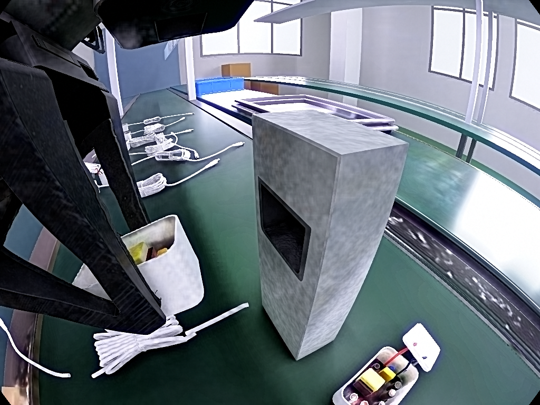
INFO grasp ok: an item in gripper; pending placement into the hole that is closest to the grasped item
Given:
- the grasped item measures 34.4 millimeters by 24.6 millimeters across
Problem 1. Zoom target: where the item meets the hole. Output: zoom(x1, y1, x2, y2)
zoom(20, 80, 340, 400)
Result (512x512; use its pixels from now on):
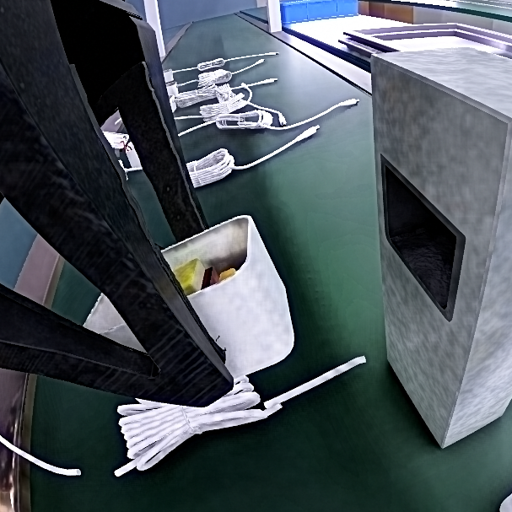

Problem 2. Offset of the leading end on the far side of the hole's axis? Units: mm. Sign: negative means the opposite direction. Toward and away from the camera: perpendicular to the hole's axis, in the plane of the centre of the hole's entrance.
-1

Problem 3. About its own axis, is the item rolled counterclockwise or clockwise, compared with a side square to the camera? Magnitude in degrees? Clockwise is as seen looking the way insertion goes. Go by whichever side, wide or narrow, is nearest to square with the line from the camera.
clockwise, 28°

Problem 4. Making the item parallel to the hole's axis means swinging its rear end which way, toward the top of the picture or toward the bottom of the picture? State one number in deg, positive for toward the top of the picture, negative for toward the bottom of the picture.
6

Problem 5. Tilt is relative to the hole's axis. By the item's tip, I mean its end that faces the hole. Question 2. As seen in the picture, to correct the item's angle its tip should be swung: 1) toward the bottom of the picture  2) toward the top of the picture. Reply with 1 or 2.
1

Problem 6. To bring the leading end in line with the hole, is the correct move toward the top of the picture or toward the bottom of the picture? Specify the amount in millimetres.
down, 1 mm

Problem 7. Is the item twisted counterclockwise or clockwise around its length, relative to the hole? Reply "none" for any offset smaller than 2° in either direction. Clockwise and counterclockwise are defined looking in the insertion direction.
counterclockwise

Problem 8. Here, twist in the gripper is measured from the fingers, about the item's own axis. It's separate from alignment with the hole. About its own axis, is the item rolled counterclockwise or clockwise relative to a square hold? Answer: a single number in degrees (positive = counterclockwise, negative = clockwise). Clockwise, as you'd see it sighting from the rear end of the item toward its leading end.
3

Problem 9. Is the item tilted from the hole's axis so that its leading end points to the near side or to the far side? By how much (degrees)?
near side, 9°

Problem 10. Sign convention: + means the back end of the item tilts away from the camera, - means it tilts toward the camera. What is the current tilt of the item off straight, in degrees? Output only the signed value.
+9
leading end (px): [273, 275]
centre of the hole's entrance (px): [415, 237]
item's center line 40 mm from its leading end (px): [143, 330]
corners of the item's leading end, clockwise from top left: [252, 212], [288, 283], [302, 347], [251, 263]
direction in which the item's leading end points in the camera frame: [0.89, -0.39, 0.24]
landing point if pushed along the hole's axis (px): [415, 231]
